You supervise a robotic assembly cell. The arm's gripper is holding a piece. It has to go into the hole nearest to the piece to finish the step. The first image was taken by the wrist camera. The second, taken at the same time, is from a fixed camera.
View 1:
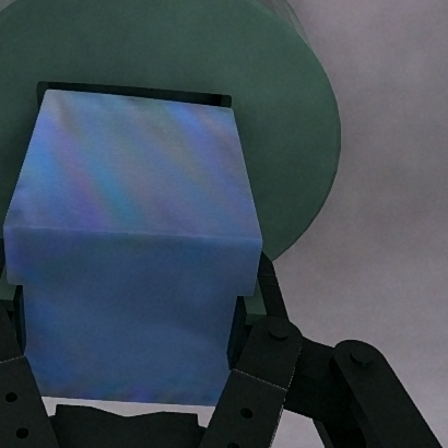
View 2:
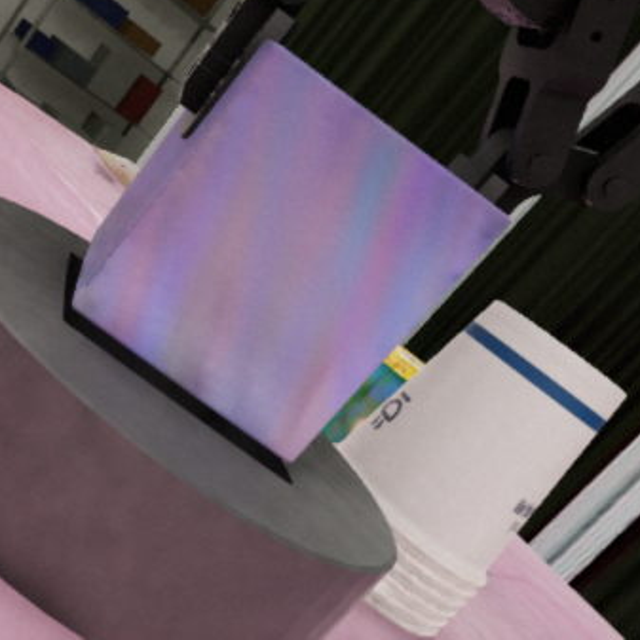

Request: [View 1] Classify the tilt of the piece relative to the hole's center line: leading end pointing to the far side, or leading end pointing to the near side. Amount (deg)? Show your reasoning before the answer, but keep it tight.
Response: Leading end at (132, 180)
50 mm back along its center line: (131, 263)
If it were straight, that would be at (127, 273)
The difference has a component of 10.1 px to the near side
At about 2.18 px/mm, that's 10.1 / 2.18 = 4.6 mm
Its tail end leans asin(4.6 / 50) = 5° that way, so its leading end points to the far side
Answer: 5° to the far side
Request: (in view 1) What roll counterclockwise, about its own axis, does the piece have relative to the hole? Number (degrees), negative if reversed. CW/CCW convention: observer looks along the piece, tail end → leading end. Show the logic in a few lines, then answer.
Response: Across its leading end, its midline runs from (44, 172) to (221, 187)
Matched to the hole, that would run from (44, 175) to (221, 184)
So it's rolled about 2° clockwise
Answer: -2
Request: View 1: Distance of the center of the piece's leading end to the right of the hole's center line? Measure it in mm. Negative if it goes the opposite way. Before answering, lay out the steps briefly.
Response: Leading end at (132, 180), hole at (130, 169)
Gap along the axis ≈ 6.4 mm
Pushed straight in, it lands at (132, 170)
Its miss has a component of 2.1 px right
Scale that way ≈ 2.52 px/mm
Offset = 2.1 / 2.52 = 0.8 mm
Answer: 0.8
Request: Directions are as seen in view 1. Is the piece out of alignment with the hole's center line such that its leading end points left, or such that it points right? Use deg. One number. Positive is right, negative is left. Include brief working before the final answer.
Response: Leading end at (132, 180)
50 mm back along its center line: (131, 263)
If it were straight, that would be at (127, 273)
The difference has a component of 3.3 px right
At about 3.12 px/mm, that's 3.3 / 3.12 = 1.1 mm
Its tail end leans asin(1.1 / 50) = 1° that way, so its leading end points left
Answer: -1
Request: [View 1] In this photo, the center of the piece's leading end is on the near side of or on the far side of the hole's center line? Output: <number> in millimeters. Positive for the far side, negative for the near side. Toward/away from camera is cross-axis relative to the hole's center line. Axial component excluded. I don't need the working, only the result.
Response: 0.1
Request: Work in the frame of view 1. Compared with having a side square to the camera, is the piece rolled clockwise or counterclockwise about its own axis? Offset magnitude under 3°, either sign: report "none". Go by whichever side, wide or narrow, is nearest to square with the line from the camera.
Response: Clockwise
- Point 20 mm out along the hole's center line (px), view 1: (128, 201)
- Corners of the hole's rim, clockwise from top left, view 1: (36, 81), (238, 91), (209, 244), (43, 233)
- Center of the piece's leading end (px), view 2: (180, 335)
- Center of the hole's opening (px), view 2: (168, 354)
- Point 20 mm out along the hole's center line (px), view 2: (212, 299)
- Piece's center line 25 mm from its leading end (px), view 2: (235, 266)
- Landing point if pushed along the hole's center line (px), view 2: (166, 352)
